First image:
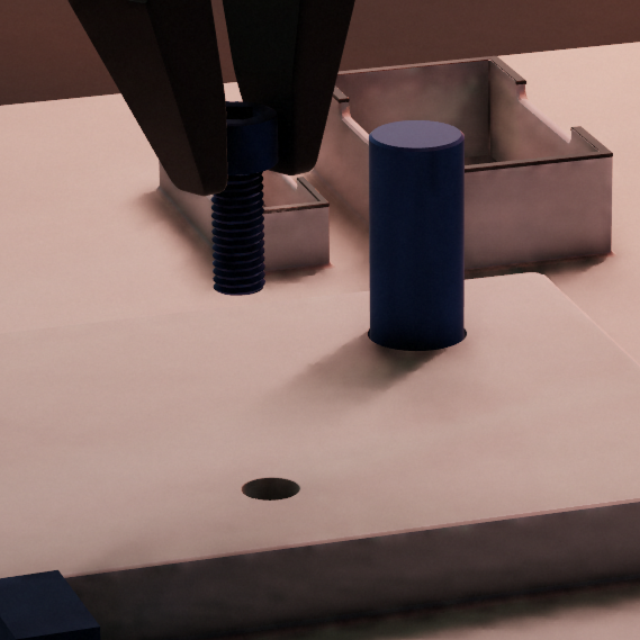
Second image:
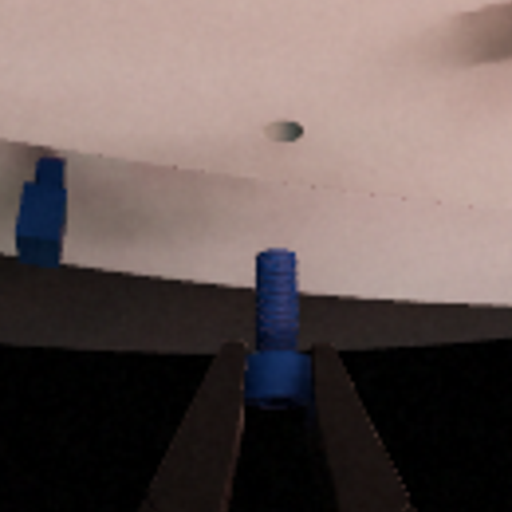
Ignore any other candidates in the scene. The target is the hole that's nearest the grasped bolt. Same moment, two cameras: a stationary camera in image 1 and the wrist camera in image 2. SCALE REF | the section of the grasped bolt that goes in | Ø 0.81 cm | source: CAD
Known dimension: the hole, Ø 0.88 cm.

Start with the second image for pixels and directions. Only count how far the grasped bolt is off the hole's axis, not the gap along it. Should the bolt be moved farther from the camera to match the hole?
Yes

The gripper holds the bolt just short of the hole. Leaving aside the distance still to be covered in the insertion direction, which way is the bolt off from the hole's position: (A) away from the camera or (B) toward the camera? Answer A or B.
B

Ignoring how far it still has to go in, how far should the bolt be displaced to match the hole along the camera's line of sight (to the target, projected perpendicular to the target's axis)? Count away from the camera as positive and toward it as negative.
+6 mm

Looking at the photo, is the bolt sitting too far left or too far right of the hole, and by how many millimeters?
Too far left, 2 mm

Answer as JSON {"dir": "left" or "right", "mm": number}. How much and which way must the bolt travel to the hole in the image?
{"dir": "right", "mm": 2}

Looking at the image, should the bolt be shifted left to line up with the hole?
No
